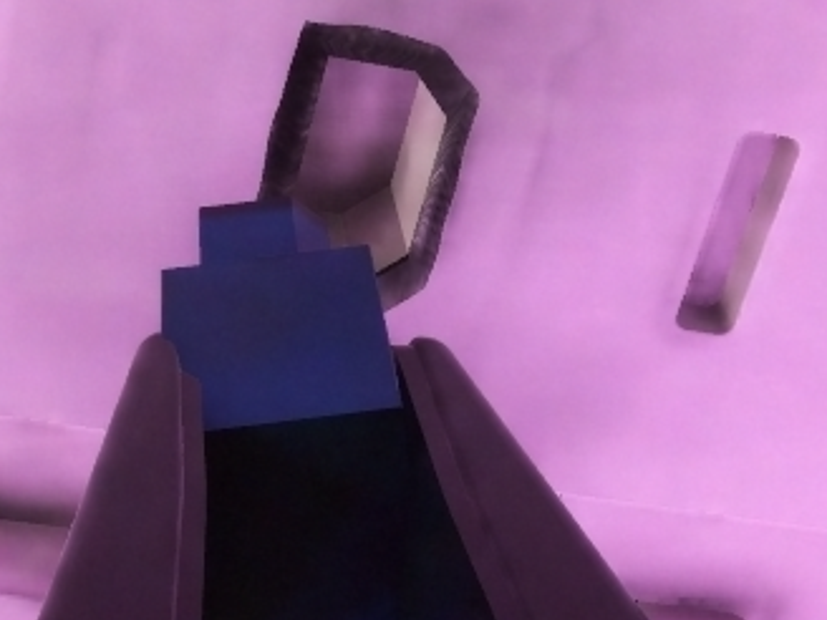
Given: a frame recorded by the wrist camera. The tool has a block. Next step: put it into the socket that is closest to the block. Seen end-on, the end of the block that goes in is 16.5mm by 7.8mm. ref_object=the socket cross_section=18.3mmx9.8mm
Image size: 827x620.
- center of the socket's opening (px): [364, 180]
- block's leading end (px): [274, 312]
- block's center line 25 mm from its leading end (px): [300, 572]
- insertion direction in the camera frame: [-0.10, -0.41, 0.91]
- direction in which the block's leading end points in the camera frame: [-0.09, -0.41, 0.91]
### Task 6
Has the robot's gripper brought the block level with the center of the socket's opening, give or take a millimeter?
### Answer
no
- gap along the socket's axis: 16 mm
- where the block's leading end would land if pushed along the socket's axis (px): [260, 196]
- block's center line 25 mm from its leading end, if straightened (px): [304, 572]
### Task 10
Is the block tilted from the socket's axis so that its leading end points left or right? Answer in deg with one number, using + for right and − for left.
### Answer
0
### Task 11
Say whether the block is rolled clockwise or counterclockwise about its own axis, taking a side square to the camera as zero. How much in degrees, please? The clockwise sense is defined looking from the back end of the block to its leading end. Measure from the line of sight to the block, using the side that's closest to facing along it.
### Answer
counterclockwise, 1°
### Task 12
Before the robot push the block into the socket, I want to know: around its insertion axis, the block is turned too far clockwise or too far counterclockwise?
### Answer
Too far counterclockwise
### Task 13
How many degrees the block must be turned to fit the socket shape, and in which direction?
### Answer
18° clockwise
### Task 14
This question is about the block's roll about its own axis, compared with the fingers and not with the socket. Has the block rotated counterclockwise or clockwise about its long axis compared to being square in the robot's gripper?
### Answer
counterclockwise
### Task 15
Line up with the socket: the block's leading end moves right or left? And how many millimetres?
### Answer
right, 8 mm
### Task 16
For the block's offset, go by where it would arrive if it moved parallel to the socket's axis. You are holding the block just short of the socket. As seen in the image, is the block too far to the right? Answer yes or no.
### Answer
No
